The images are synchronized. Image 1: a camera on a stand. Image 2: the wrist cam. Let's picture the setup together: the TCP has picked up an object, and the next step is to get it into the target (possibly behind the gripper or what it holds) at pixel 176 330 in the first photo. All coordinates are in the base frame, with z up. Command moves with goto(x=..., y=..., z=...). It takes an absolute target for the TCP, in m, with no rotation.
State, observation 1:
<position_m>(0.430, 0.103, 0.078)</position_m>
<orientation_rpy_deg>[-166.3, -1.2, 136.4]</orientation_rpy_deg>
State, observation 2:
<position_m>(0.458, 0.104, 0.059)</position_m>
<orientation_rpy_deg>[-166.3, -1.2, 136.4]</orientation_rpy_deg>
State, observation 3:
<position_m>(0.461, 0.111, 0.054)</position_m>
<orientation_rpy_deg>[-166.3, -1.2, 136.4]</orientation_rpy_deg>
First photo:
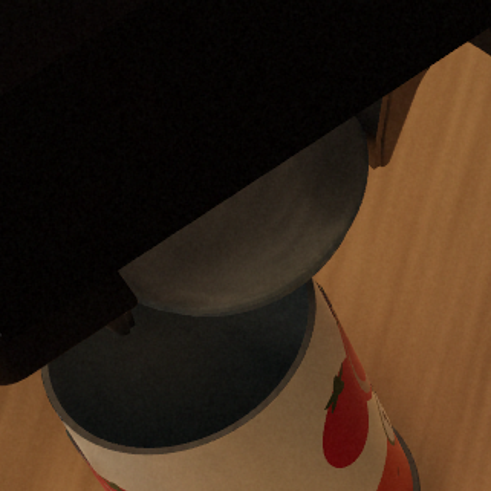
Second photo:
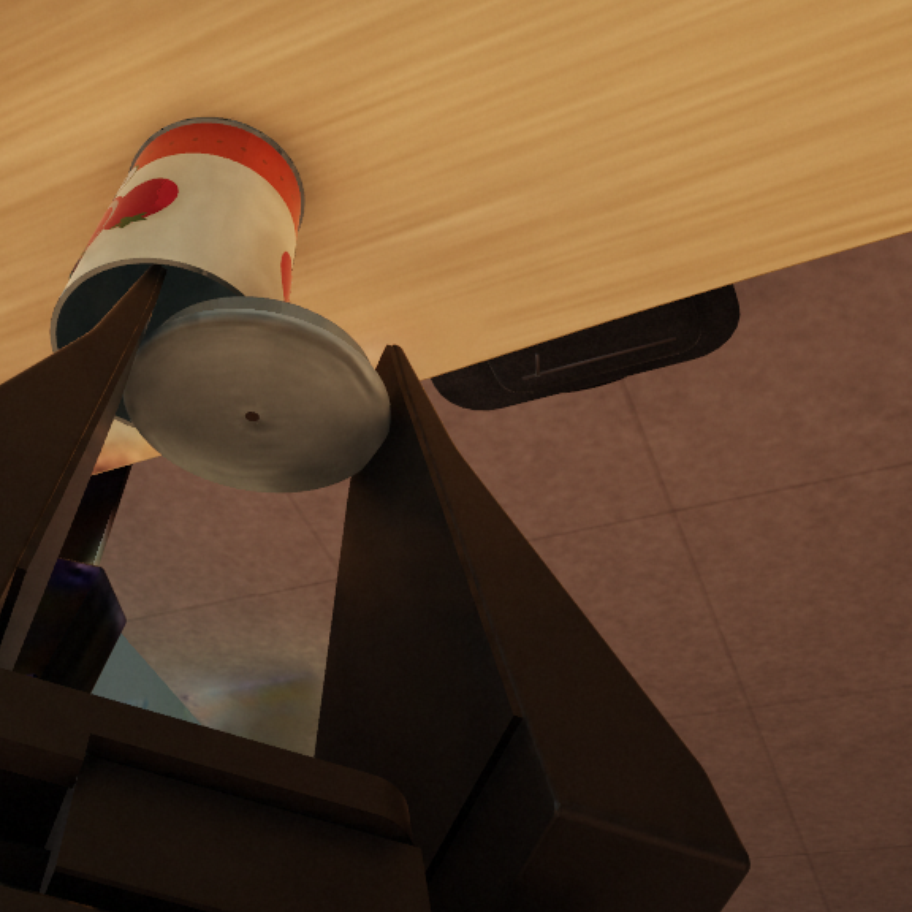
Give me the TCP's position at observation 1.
(0.430, 0.103, 0.078)

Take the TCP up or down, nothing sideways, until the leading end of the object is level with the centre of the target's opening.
goto(x=0.461, y=0.111, z=0.046)

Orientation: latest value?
[-166.3, -1.2, 136.4]

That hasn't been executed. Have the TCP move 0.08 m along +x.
goto(x=0.541, y=0.111, z=0.054)
